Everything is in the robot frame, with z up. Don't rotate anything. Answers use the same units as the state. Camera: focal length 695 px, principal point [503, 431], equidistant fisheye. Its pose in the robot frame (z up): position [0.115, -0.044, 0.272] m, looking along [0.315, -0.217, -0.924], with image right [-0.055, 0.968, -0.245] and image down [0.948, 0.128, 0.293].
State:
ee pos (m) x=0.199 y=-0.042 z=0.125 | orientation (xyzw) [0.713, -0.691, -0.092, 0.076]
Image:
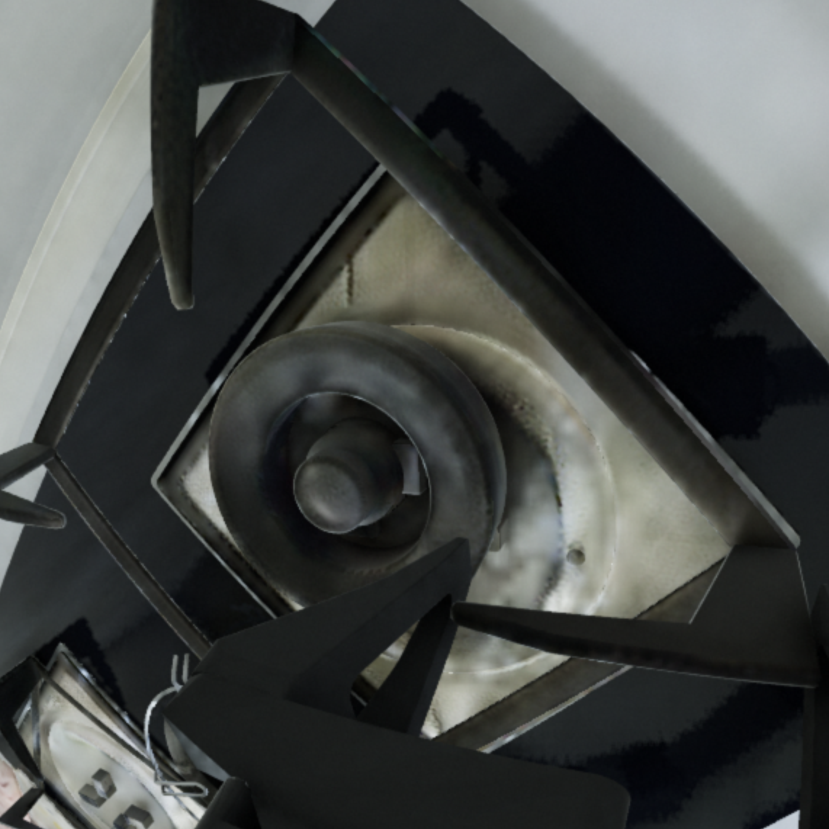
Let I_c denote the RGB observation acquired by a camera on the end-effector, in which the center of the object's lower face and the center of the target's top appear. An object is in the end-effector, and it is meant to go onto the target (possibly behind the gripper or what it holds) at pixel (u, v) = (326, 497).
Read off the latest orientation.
[0.713, -0.691, -0.092, 0.076]
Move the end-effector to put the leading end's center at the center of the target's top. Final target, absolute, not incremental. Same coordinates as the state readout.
x=0.212 y=-0.050 z=0.099
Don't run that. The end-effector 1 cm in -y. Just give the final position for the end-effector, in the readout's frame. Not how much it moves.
x=0.199 y=-0.052 z=0.125
